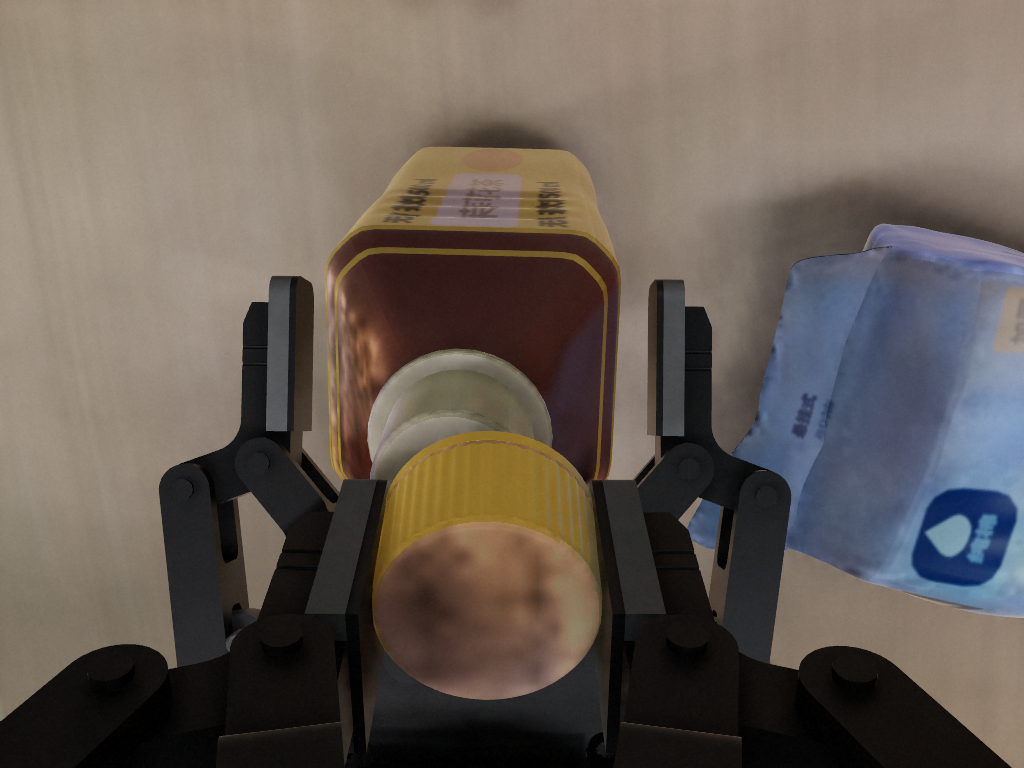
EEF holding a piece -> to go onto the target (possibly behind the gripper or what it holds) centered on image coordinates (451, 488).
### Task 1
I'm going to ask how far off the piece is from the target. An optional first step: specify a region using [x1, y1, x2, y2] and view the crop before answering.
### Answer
[310, 250, 760, 700]
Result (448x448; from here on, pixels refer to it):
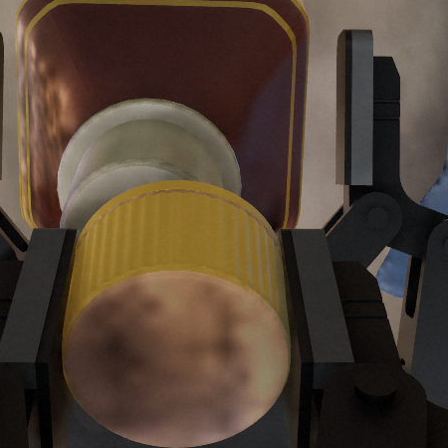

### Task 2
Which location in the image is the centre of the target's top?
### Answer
(140, 237)

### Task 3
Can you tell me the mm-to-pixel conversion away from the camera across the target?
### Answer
5.9

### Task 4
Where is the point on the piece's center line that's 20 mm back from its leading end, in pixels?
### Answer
(176, 354)

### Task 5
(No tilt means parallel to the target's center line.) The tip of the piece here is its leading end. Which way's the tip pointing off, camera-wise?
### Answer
Toward the camera.

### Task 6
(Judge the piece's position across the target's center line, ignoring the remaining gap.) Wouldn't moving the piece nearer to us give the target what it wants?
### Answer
Yes

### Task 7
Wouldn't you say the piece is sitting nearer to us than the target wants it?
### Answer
No

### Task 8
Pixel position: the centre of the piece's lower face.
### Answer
(178, 270)

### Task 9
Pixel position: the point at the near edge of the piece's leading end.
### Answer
(192, 180)

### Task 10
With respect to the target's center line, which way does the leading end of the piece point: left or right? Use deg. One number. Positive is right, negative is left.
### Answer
-3

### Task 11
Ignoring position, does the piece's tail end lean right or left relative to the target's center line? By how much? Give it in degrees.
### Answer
Right, 3°

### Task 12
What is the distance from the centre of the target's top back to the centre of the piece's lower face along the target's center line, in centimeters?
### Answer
0.5 cm

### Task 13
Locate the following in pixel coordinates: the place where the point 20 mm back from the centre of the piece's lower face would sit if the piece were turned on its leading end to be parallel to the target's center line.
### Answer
(172, 332)
